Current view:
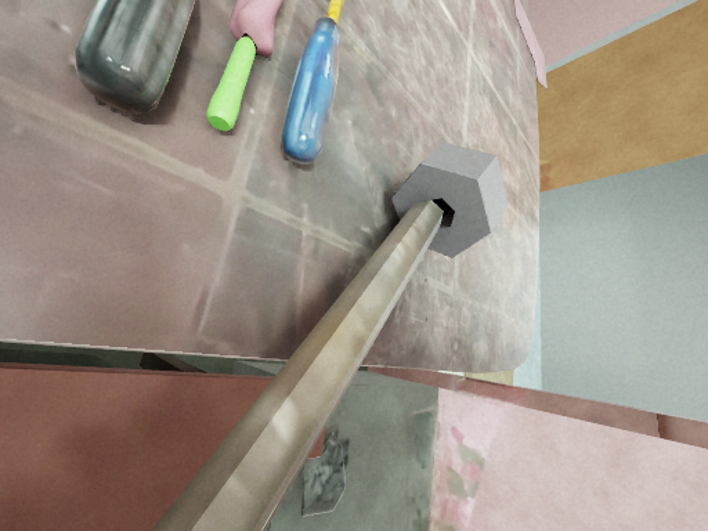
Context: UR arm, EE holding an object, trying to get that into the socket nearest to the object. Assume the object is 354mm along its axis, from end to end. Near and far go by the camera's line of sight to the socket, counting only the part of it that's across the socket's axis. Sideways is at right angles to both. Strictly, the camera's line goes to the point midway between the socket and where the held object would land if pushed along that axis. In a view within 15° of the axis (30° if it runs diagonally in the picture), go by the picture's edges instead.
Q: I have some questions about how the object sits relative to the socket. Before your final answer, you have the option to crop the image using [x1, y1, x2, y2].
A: [340, 160, 480, 300]
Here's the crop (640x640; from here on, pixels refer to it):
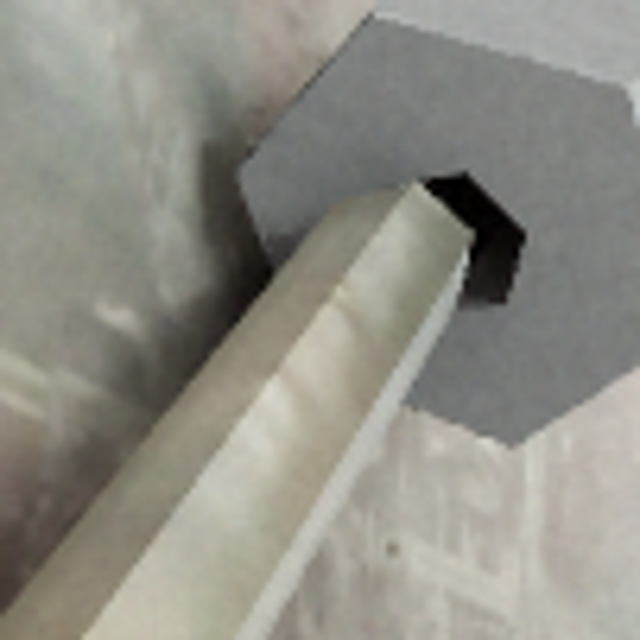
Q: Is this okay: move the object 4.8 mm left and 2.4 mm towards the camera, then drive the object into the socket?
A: Not yet. That move goes the wrong way. Swing the object's tail end 4.0 degrees left and 7.4 degrees away from the camera, pivoting on its leading end. Move the object 4.8 mm right and 2.4 mm towards the camera. Then guide it straight in.
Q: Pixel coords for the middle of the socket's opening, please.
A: [446, 246]
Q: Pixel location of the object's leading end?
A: [401, 246]
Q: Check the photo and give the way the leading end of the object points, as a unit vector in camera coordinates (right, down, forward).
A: [0.46, -0.54, 0.71]
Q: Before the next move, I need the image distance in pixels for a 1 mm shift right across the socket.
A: 7.2
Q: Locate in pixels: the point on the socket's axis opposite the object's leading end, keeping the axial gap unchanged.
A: [437, 256]
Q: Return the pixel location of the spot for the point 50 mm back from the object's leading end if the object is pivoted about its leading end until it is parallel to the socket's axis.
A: [228, 440]
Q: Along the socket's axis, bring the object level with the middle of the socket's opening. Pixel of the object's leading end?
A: [411, 235]
